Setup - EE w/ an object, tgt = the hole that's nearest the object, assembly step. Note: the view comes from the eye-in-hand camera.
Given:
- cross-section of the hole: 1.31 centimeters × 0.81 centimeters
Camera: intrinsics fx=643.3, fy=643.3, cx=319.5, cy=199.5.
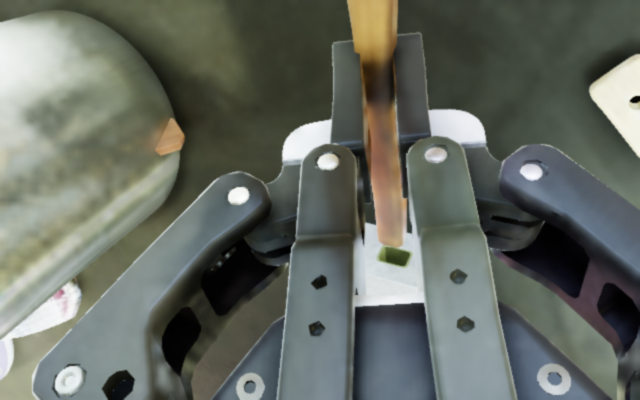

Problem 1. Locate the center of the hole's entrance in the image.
[394, 256]

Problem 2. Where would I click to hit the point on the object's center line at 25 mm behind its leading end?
[390, 218]

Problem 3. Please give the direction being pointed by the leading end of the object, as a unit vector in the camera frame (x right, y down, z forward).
[0.13, 0.43, 0.90]

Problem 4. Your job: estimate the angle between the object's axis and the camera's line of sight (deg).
22

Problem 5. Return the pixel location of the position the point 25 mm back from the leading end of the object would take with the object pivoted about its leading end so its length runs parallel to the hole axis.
[389, 206]

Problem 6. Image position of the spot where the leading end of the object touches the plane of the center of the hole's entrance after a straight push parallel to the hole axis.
[393, 255]

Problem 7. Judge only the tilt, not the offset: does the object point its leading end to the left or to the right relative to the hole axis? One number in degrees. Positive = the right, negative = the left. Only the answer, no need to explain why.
0

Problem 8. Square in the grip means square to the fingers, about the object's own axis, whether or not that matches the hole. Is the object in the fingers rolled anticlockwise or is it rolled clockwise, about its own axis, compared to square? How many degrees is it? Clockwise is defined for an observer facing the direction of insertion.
15° clockwise

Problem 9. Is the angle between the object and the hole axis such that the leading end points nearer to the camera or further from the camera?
further

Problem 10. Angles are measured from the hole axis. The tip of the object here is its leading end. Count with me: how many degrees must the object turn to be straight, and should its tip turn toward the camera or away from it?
12 degrees, toward the camera.

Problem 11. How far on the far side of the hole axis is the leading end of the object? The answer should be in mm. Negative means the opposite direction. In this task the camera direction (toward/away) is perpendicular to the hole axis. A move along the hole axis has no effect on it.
0.3

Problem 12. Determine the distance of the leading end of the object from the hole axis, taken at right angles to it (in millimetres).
0.5
